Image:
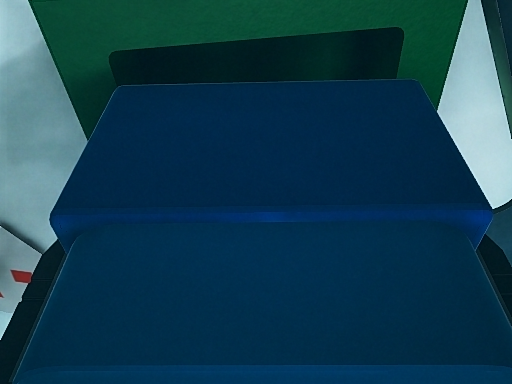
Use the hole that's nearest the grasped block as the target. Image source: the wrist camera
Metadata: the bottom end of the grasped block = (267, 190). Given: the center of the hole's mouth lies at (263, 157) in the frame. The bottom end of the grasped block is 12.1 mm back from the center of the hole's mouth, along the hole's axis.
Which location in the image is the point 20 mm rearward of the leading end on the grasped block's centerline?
(268, 251)
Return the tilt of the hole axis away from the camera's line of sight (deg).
38
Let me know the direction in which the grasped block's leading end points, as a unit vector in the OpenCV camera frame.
[0.01, -0.69, 0.73]
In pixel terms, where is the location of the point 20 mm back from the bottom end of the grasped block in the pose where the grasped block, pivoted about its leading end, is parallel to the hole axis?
(274, 251)
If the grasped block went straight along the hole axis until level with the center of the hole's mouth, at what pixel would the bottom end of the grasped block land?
(264, 161)
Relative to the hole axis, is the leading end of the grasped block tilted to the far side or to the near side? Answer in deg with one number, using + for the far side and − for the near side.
0
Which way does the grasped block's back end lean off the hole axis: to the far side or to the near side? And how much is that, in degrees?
0°
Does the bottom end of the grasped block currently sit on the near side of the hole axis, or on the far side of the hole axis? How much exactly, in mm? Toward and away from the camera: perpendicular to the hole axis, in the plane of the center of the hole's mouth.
1.3 mm to the far side
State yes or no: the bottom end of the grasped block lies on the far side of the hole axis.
yes
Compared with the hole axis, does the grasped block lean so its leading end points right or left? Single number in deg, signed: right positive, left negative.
4
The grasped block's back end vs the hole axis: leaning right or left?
left
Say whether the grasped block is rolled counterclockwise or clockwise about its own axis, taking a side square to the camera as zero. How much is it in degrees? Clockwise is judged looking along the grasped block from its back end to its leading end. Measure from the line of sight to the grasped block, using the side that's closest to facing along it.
0°
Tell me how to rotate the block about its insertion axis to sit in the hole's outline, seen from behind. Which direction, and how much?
Counterclockwise, 2 degrees
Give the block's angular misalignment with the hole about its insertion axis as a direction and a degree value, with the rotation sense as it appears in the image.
clockwise 2 deg
